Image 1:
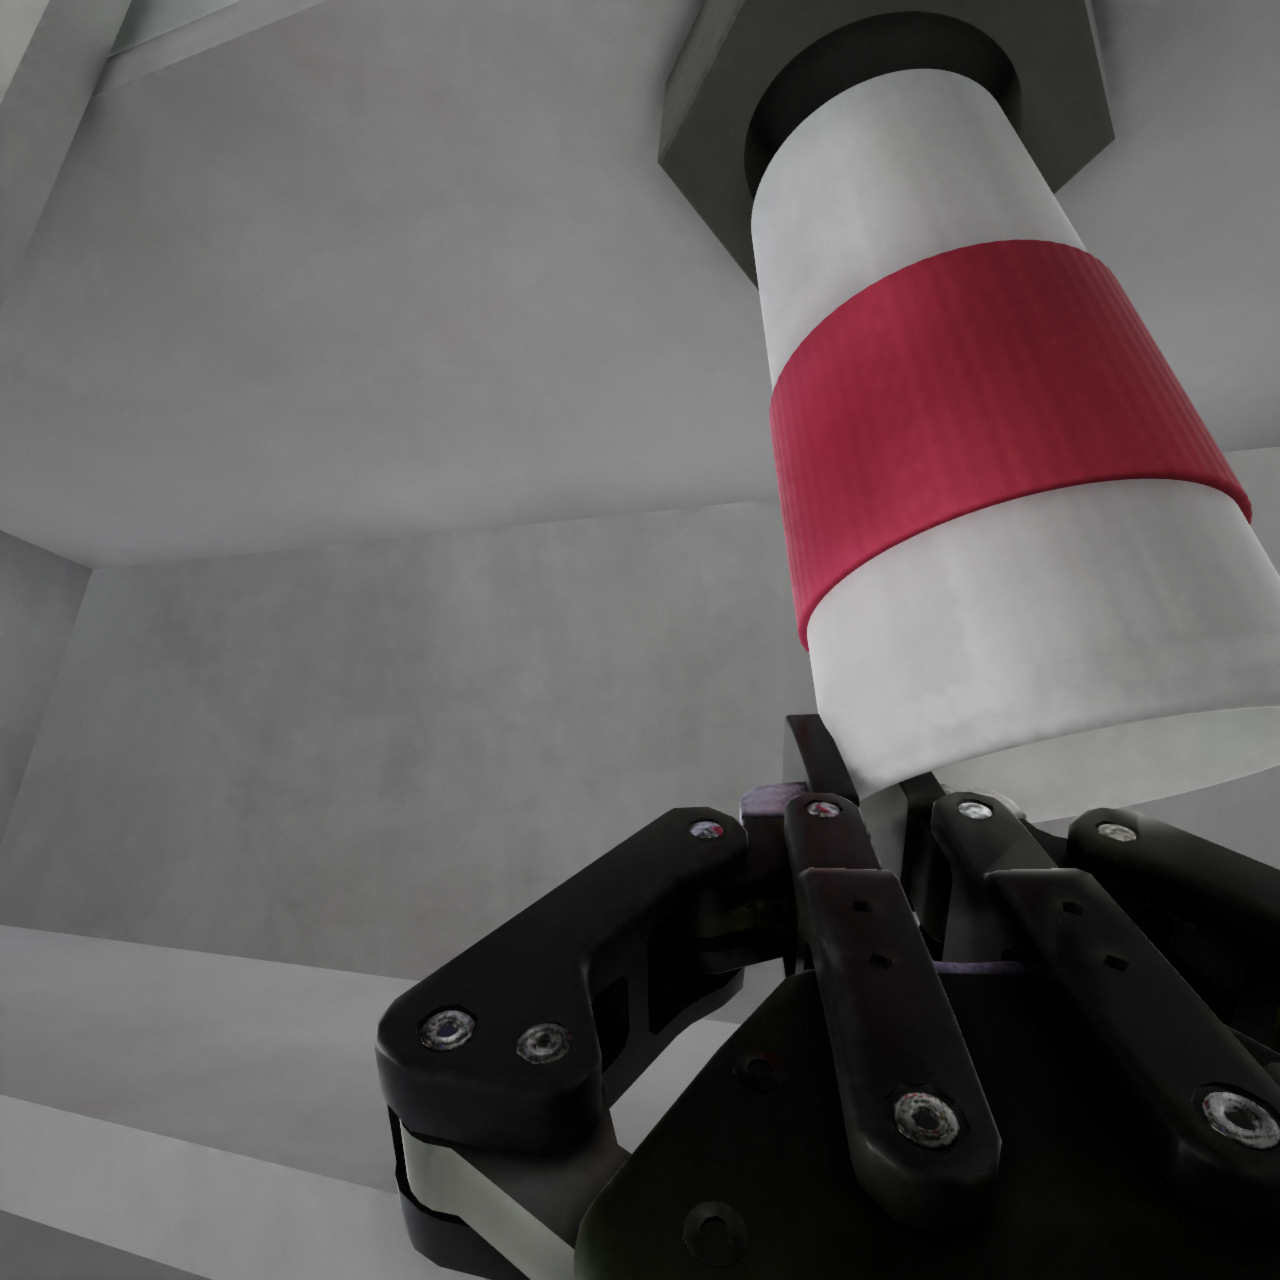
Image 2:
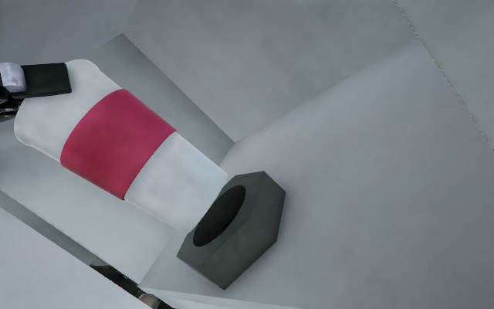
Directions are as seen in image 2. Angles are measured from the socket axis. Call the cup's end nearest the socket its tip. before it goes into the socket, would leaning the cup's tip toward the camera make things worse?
yes

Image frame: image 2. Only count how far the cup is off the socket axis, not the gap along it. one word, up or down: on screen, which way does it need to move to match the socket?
down

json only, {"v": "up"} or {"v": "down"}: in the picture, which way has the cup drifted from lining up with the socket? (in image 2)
{"v": "up"}

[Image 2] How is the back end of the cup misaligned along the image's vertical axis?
Tilted down
